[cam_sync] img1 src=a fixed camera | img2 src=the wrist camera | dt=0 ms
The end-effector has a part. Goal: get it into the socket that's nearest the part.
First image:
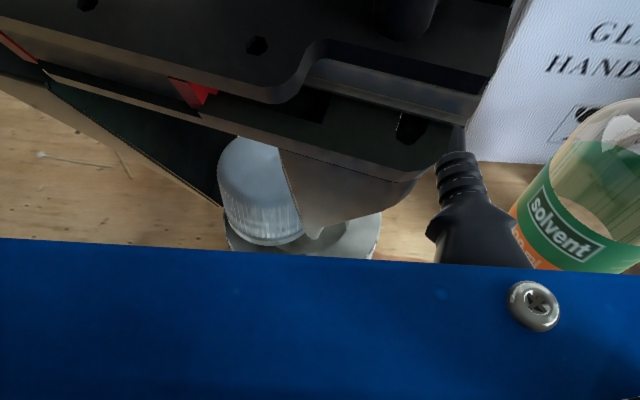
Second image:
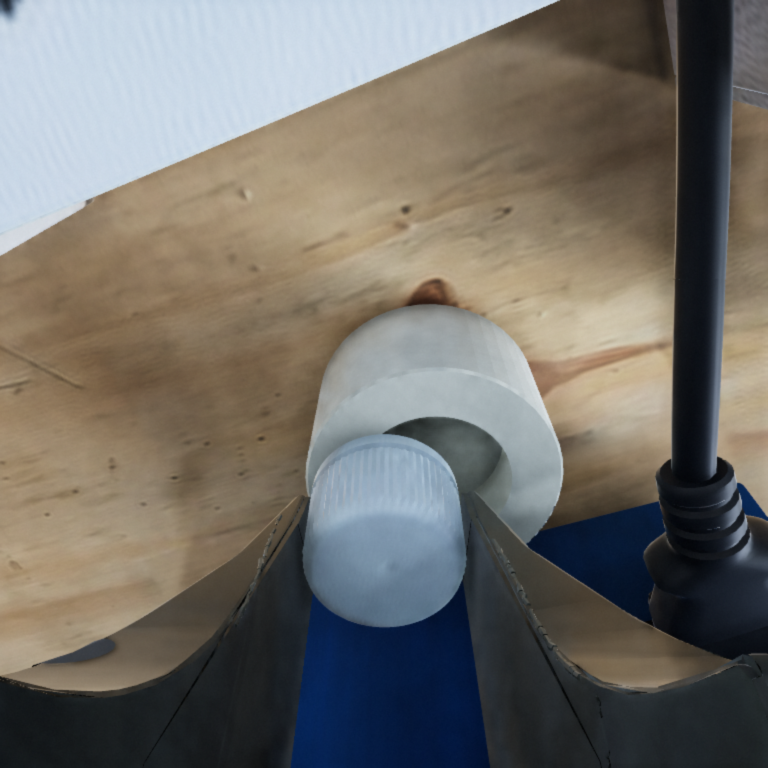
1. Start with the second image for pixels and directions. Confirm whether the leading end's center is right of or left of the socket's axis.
left
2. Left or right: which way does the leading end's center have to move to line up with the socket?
right
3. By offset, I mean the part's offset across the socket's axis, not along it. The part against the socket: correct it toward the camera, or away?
toward the camera
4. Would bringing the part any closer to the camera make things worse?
No
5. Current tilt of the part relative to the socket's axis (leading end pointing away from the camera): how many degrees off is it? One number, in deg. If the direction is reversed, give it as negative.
1.1
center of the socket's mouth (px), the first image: (303, 210)
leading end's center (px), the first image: (271, 205)
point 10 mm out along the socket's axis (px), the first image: (303, 194)
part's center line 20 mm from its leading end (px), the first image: (268, 170)
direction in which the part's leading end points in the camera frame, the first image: [-0.05, 0.57, 0.82]
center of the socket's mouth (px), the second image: (433, 483)
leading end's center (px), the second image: (384, 496)
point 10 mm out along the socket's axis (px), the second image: (436, 512)
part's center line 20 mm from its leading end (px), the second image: (384, 558)
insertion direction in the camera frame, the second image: [0.01, -0.47, 0.88]
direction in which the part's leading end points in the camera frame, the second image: [0.01, -0.45, 0.89]
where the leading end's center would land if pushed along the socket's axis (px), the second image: (384, 494)
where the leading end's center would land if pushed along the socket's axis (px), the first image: (272, 207)
